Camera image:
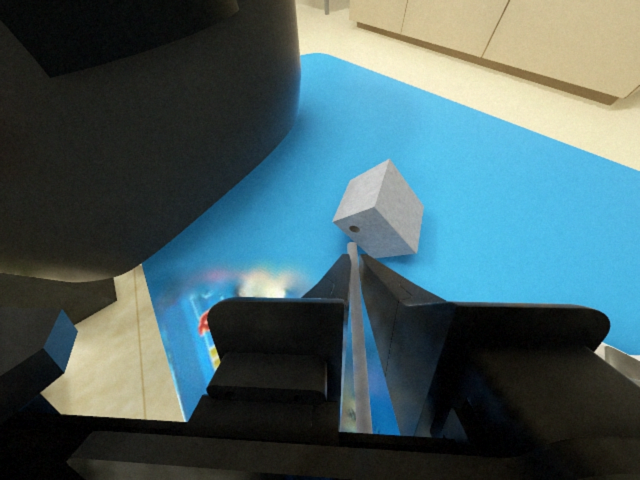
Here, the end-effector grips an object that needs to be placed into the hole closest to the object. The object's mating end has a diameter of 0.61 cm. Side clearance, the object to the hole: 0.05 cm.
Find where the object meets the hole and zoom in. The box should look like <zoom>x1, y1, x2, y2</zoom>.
<zoom>330, 210, 430, 310</zoom>
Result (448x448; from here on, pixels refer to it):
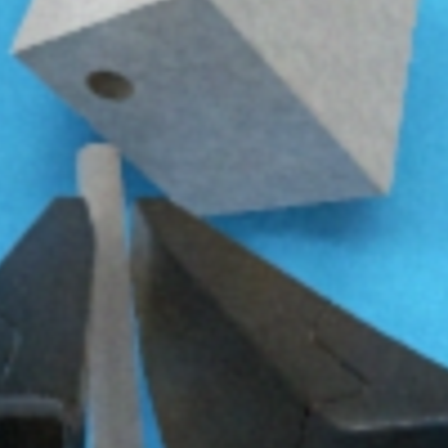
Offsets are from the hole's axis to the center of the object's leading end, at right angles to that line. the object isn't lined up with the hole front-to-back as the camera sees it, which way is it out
back, away from the camera
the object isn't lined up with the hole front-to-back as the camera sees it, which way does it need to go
forward, toward the camera
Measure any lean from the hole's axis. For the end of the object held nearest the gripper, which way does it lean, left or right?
right
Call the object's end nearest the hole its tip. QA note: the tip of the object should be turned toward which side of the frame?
Right
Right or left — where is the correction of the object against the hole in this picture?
Left
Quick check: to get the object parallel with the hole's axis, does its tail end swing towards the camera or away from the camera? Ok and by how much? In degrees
away, 5°
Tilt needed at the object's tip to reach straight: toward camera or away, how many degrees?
Toward, 5°
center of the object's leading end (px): x=97, y=153
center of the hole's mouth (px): x=109, y=85
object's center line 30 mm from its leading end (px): x=112, y=356
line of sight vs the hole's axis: 55°
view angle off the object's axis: 57°
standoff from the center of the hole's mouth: 9 mm
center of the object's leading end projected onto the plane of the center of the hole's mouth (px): x=115, y=103
